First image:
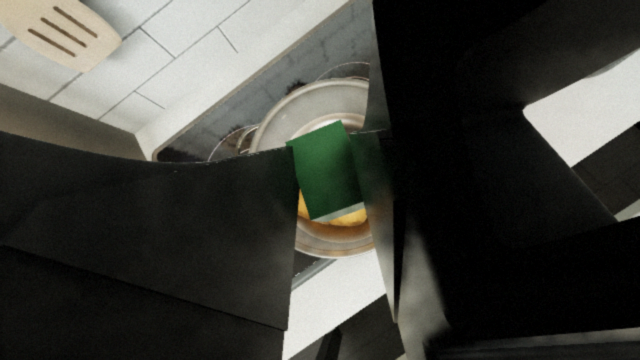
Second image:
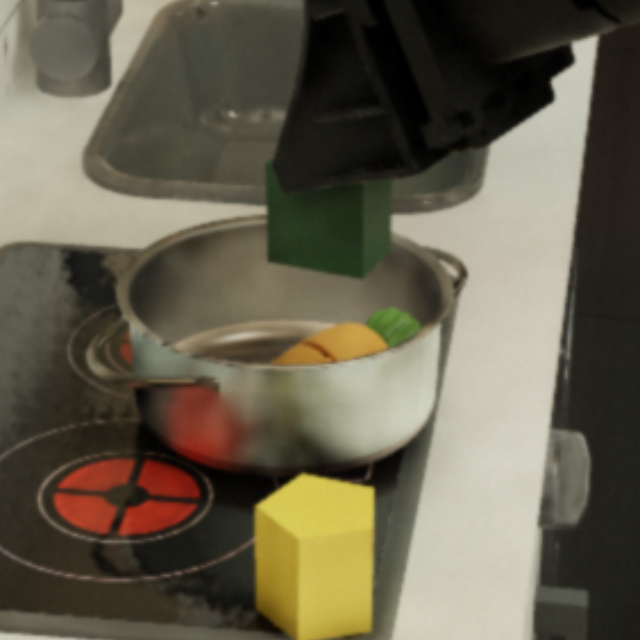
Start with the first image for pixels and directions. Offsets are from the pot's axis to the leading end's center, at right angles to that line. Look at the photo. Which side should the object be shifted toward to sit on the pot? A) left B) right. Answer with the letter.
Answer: A
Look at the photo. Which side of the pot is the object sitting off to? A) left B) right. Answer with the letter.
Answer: B
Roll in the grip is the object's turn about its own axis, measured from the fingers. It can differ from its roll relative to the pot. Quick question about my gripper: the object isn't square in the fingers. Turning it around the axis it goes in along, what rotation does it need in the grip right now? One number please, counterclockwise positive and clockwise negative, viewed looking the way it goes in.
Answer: -11°
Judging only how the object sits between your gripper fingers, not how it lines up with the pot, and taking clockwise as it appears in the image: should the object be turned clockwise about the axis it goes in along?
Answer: Yes
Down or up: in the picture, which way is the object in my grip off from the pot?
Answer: down
